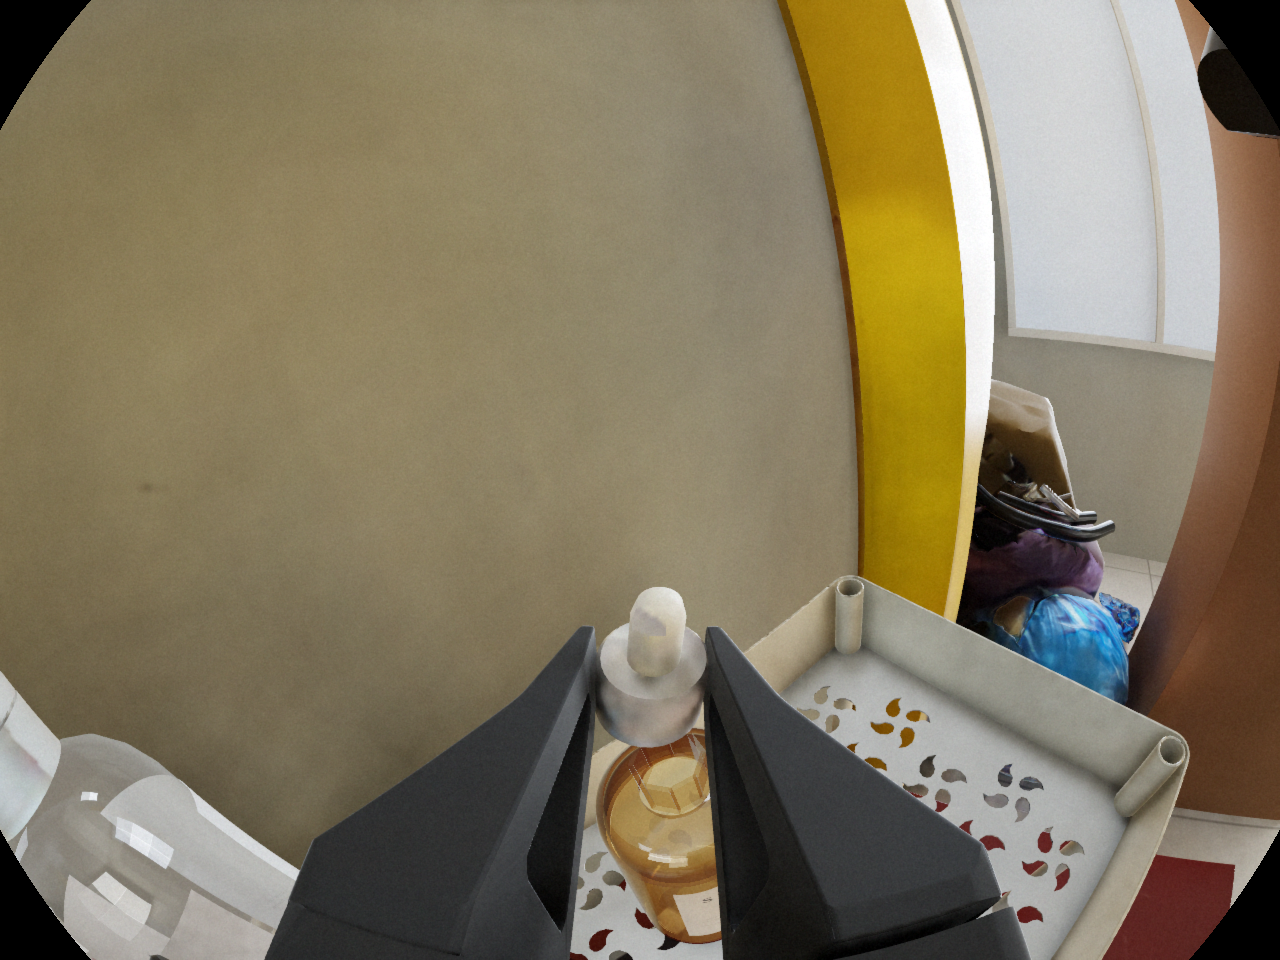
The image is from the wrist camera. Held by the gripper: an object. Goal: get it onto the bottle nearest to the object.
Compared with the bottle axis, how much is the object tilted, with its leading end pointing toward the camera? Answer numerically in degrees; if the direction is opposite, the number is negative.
-8
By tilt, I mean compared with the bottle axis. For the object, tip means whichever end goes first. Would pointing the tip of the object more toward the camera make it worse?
No
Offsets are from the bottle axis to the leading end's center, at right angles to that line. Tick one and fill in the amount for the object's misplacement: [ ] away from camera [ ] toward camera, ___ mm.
Away from camera, 4 mm
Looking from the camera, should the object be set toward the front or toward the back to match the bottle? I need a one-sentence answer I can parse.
It should be set toward the front.
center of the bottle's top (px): (666, 758)
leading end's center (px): (648, 701)
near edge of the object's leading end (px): (663, 745)
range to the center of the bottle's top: 13.2 cm
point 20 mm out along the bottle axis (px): (649, 713)
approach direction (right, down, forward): [0.22, 0.88, 0.42]
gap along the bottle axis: 19 mm
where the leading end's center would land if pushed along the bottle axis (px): (664, 746)
